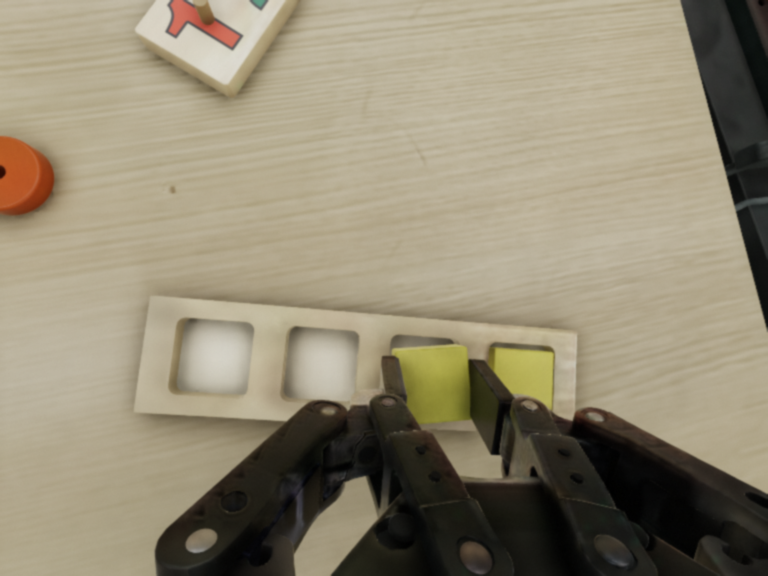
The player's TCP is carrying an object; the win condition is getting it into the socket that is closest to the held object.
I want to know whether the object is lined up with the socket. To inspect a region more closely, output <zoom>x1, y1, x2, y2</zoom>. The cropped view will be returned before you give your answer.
<zoom>330, 310, 490, 470</zoom>
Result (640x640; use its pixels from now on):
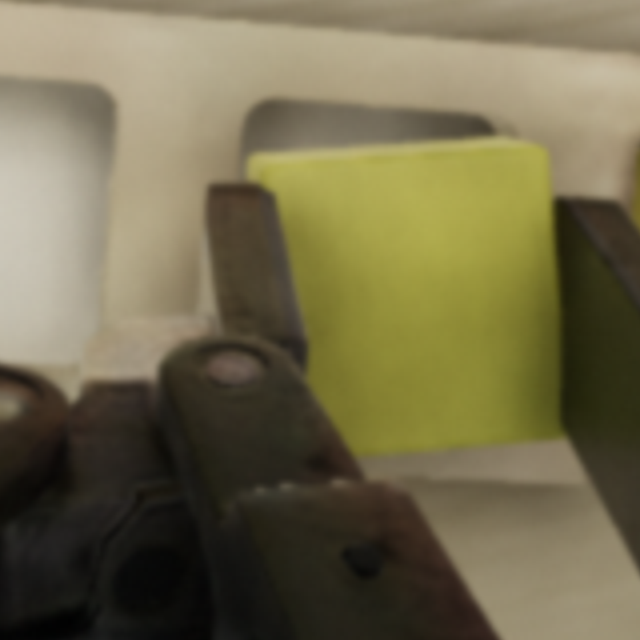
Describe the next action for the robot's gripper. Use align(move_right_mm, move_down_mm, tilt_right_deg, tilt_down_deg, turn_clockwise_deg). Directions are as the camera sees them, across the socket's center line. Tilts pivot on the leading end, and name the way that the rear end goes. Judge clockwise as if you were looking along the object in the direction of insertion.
align(1.7, -1.1, 1, 0, 8)
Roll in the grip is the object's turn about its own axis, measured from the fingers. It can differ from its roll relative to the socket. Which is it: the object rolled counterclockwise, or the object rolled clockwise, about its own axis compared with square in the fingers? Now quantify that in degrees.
Counterclockwise, 6°
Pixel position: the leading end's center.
[386, 278]
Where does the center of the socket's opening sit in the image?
[374, 251]
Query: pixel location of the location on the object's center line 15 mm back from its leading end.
[414, 300]
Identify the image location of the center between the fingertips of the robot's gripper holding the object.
[401, 268]
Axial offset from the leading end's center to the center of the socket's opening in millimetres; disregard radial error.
Hard to tell when looking along the axis: probably 0 to 19 mm. A side view would help.
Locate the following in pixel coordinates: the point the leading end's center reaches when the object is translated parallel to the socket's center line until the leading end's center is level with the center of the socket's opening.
[360, 261]
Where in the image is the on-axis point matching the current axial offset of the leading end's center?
[400, 268]
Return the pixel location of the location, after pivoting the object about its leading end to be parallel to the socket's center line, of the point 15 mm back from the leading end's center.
[417, 299]
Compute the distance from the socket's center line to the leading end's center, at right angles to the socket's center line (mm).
2 mm
